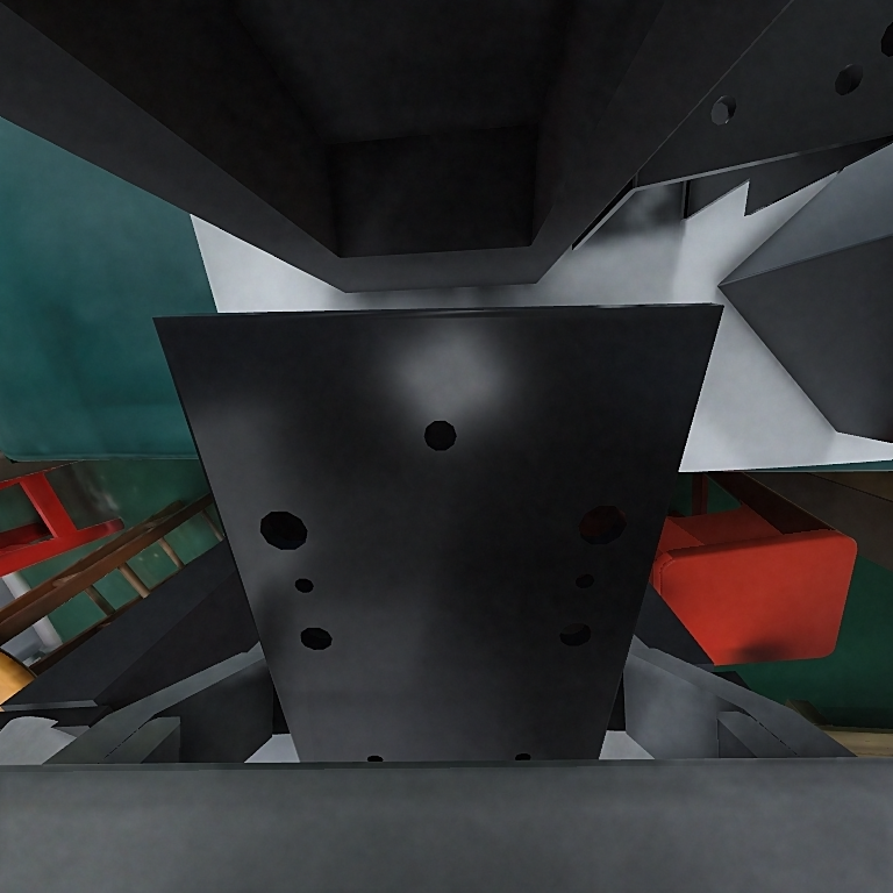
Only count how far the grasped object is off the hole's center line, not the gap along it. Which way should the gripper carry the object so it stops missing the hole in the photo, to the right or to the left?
It should carry it to the left.

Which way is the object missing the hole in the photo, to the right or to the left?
It's missing it to the right.

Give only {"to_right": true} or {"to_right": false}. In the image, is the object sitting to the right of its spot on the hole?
{"to_right": true}

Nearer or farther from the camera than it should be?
nearer
